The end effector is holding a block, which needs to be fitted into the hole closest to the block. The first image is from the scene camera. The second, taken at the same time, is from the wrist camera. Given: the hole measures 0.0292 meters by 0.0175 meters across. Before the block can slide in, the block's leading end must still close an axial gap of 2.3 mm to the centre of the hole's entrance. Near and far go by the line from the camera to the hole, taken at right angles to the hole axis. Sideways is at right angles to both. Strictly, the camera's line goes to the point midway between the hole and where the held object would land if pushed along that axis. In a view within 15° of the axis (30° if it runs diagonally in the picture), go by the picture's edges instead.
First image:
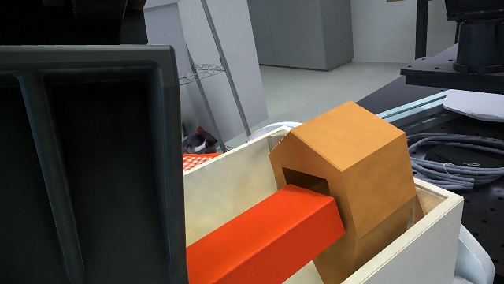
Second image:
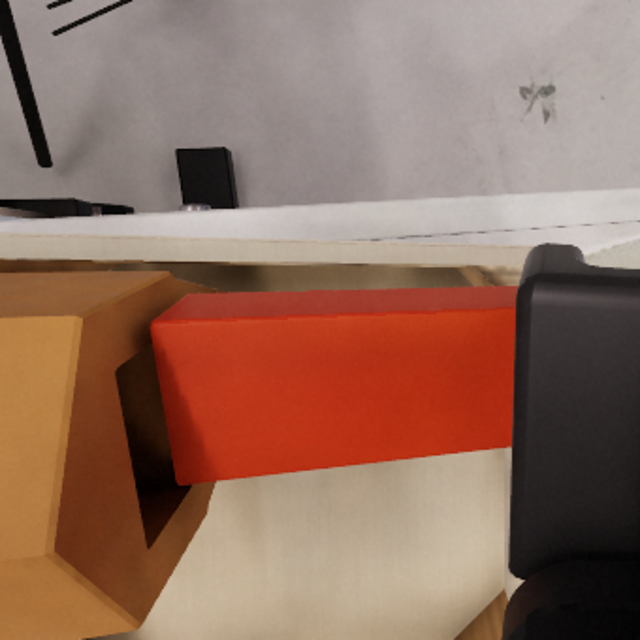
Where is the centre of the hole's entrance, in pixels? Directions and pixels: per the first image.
(307, 190)

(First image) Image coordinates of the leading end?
(315, 206)

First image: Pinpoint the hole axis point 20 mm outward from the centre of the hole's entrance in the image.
(269, 214)

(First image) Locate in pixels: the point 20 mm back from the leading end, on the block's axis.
(277, 233)

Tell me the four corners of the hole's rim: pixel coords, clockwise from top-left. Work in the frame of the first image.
(281, 166), (326, 179), (337, 219), (291, 200)

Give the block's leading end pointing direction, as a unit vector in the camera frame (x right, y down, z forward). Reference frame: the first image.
[0.81, -0.41, 0.41]

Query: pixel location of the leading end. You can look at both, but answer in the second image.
(180, 386)

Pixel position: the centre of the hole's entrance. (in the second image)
(158, 435)

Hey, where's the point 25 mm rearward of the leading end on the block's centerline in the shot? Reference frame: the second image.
(346, 375)

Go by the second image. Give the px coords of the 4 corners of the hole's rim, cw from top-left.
(114, 369), (168, 330), (192, 486), (147, 552)

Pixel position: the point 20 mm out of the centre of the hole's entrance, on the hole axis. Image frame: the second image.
(298, 424)

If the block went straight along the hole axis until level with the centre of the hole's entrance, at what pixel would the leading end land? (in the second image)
(164, 387)

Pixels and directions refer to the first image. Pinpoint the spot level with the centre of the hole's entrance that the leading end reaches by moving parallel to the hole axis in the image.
(320, 203)

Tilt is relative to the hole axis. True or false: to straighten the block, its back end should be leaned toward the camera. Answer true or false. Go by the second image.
true

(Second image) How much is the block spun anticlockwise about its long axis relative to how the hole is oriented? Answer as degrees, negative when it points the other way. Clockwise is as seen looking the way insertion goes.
2

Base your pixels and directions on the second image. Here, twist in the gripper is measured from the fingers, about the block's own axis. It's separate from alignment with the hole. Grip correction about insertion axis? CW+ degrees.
-3°

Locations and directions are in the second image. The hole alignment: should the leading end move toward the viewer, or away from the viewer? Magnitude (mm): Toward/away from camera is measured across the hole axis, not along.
1.3 mm toward

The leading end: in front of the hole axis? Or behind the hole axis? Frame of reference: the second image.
Behind

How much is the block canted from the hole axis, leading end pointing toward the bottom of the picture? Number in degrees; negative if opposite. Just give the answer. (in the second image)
0

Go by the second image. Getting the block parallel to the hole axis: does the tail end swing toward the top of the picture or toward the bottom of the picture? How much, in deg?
0 deg

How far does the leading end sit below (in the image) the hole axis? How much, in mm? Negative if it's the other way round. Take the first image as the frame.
7.0
